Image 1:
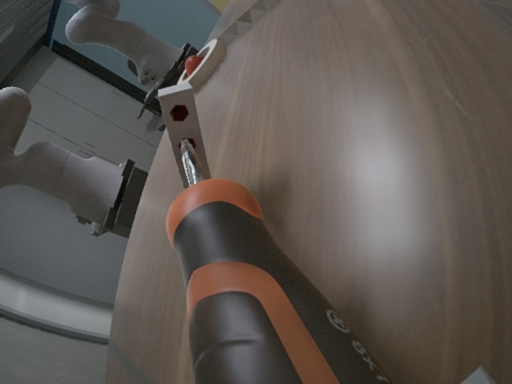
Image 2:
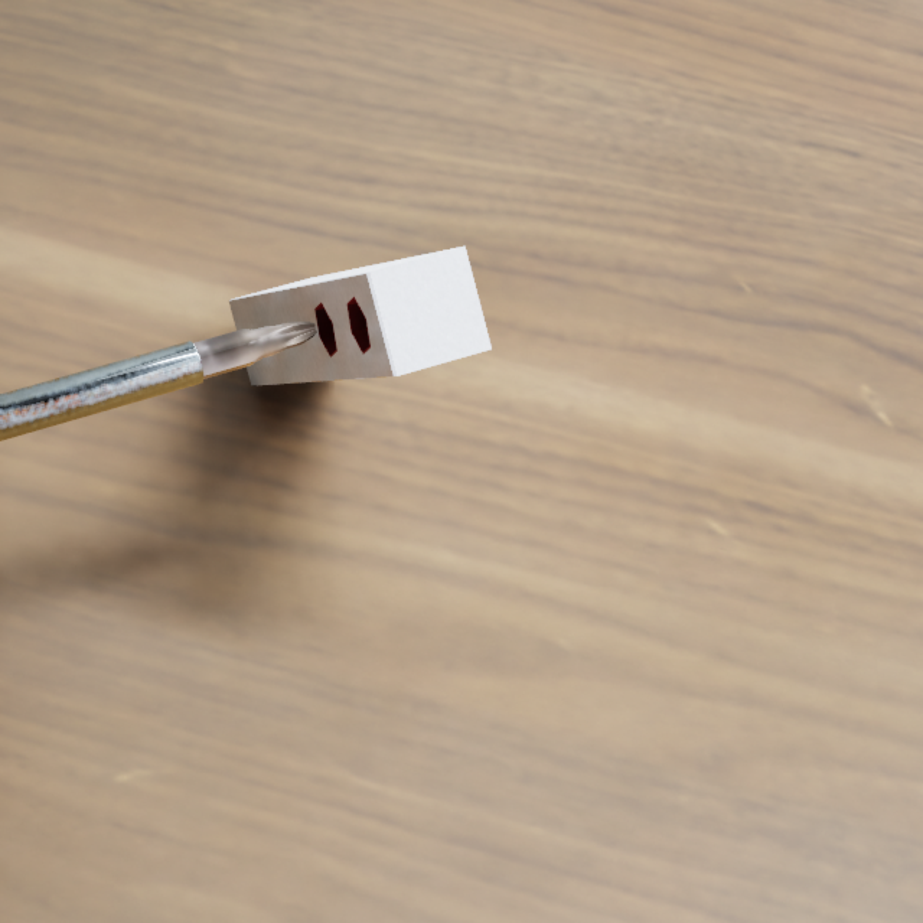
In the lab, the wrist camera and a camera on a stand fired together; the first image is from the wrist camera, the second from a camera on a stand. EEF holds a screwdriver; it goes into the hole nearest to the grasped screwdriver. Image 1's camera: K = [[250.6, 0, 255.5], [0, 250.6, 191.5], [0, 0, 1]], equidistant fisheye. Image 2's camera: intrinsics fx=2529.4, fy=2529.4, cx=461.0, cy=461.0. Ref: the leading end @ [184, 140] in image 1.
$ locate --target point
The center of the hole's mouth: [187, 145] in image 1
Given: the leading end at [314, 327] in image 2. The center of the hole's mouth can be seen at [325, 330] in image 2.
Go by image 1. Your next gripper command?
Move the screwdriver 5.4 mm away from the camera. Then slide it straight in.
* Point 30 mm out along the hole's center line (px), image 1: [195, 168]
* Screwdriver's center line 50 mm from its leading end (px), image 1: [199, 183]
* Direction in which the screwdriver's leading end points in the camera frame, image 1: [-0.37, -0.53, 0.76]
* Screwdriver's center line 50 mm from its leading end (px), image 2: [67, 398]
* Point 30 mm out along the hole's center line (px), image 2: [180, 370]
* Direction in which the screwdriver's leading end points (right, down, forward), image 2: [0.90, -0.28, 0.34]
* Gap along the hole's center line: 3.7 mm
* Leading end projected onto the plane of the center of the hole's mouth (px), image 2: [332, 323]
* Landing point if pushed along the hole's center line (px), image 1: [183, 138]

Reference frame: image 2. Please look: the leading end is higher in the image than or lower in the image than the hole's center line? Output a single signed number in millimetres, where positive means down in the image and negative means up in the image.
-1.0

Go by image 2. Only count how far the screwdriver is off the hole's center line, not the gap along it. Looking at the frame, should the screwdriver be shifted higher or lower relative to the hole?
Lower
